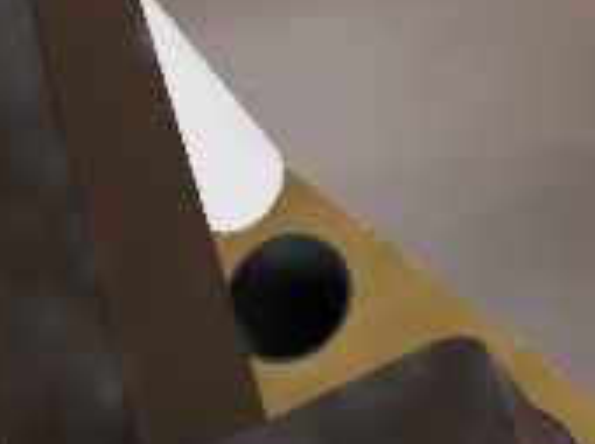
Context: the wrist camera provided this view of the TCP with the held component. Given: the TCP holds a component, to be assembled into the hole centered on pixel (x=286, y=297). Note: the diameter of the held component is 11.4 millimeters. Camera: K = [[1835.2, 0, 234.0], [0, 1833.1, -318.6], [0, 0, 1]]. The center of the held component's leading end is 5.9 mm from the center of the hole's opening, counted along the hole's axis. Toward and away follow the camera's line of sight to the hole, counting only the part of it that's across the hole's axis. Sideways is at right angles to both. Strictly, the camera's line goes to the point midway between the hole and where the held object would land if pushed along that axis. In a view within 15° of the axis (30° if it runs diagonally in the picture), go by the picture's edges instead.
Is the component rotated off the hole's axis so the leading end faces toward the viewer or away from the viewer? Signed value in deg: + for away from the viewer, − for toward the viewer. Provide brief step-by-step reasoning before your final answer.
If it were straight, the component would be seen about 34° from end-on
It's seen about 41° from end-on
Its tail end leans 41 - 34 = 7° away from the viewer, so its leading end points toward the viewer
Answer: -7

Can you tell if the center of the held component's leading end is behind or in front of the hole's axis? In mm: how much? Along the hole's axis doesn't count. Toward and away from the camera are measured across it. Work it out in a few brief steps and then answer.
Leading end at (238, 187), hole at (286, 297)
Gap along the axis ≈ 5.9 mm
Pushed straight in, it lands at (255, 212)
Its miss has a component of 87.0 px away from the viewer
Scale that way ≈ 8.1 px/mm
Offset = 87.0 / 8.1 = 10.7 mm
Answer: behind, 10.7 mm

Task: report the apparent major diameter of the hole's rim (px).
127 px

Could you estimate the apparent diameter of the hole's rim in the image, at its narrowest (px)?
111 px

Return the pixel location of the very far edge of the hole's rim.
(256, 252)

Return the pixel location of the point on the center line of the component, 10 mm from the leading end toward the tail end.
(197, 139)

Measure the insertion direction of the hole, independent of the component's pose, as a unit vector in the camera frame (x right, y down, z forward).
[0.32, 0.66, 0.68]

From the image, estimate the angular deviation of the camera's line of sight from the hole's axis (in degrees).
30°

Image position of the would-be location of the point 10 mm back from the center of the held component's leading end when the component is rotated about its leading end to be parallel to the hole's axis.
(207, 142)
